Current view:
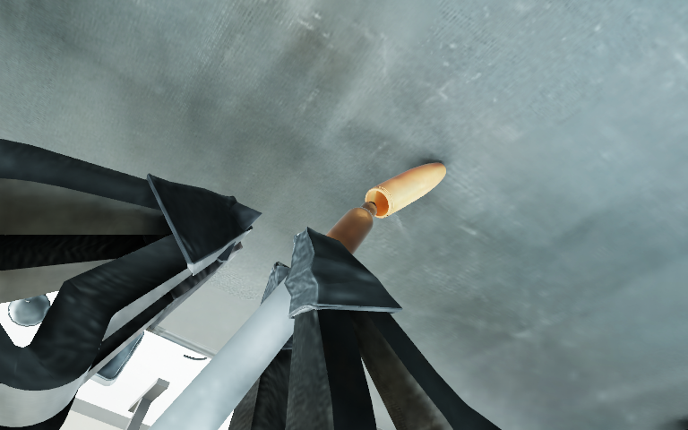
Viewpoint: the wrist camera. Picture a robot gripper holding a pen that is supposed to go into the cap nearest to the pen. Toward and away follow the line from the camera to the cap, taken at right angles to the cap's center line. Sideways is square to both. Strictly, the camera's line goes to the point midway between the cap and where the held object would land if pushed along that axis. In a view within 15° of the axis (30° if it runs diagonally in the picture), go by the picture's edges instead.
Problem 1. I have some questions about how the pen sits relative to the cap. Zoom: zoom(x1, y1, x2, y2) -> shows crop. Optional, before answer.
zoom(290, 140, 420, 270)
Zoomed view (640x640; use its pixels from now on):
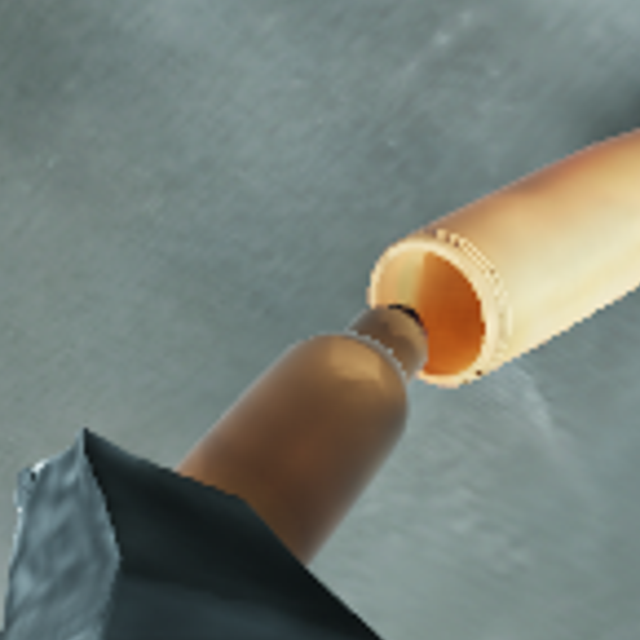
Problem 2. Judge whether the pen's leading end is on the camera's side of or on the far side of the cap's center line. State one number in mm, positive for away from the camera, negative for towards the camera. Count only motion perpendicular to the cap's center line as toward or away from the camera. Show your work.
Leading end at (412, 314), cap at (429, 313)
Gap along the axis ≈ 7.9 mm
Pushed straight in, it lands at (470, 283)
Its miss has a component of 50.7 px towards the camera
Scale that way ≈ 9.2 px/mm
Offset = 50.7 / 9.2 = 5.5 mm
=> -5.5
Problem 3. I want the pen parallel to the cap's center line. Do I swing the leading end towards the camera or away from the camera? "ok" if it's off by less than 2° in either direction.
Towards
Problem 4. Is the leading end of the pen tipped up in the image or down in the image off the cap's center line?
Up
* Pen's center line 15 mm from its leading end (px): (334, 406)
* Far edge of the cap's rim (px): (385, 336)
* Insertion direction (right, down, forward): [0.64, -0.33, 0.69]
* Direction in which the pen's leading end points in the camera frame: [0.43, -0.47, 0.77]
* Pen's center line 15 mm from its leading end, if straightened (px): (291, 378)
